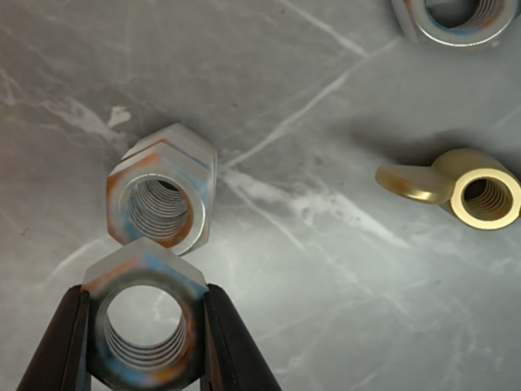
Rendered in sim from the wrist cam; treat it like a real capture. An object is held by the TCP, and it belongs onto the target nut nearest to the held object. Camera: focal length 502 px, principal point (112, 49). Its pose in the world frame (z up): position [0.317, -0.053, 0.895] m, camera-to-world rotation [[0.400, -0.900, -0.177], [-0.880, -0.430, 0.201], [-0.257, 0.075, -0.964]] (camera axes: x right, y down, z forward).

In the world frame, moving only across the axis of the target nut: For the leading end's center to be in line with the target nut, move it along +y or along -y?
+y
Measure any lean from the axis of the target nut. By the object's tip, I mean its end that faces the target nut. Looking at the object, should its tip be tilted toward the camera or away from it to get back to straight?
toward
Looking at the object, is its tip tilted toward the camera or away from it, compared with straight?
away
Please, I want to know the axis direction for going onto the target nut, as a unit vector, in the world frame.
[0.00, 0.00, -1.00]
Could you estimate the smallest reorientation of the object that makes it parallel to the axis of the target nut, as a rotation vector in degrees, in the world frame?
[-7, -15, 0]
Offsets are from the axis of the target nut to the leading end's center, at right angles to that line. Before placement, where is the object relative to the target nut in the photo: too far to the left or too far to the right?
It's too far to the right.
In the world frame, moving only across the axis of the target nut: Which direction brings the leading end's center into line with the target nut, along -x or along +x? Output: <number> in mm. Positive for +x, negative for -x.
11
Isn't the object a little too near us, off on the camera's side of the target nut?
No
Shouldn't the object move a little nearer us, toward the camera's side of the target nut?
Yes
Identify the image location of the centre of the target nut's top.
(154, 212)
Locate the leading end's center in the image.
(143, 303)
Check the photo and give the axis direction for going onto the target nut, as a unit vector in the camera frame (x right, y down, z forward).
[0.26, -0.08, 0.96]
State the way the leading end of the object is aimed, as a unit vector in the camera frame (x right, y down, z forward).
[0.05, 0.10, 0.99]
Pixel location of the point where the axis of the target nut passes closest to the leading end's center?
(140, 242)
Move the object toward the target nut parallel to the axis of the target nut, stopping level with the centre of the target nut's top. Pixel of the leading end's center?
(156, 265)
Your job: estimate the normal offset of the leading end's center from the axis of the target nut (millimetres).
12
